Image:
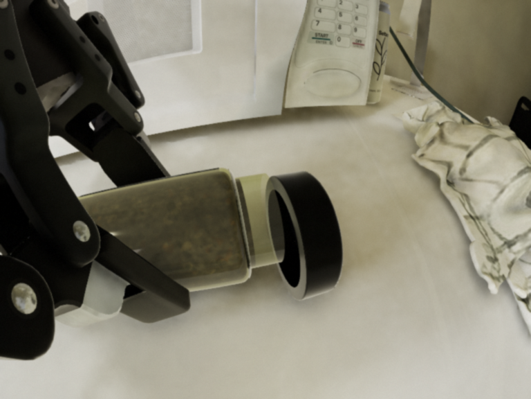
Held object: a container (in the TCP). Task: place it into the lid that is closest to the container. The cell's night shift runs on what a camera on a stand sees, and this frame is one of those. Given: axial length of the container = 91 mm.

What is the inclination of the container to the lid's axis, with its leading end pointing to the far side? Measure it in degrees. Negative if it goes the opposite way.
-1

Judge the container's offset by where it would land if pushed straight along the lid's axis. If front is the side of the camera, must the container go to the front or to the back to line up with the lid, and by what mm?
To the front, 7.8 mm.

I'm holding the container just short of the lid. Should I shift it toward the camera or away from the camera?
I should shift it toward the camera.
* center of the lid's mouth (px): (281,239)
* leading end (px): (271,217)
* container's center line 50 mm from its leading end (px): (145,239)
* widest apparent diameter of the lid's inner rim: 100 px
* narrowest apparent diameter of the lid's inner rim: 24 px
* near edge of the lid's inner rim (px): (296,239)
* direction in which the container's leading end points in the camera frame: [0.97, -0.17, 0.17]

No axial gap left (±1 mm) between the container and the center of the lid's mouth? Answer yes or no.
yes
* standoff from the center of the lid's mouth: 0.5 mm
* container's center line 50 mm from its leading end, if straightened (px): (144,241)
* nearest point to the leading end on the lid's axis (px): (280,239)
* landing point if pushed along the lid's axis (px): (272,217)
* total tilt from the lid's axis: 1 degree
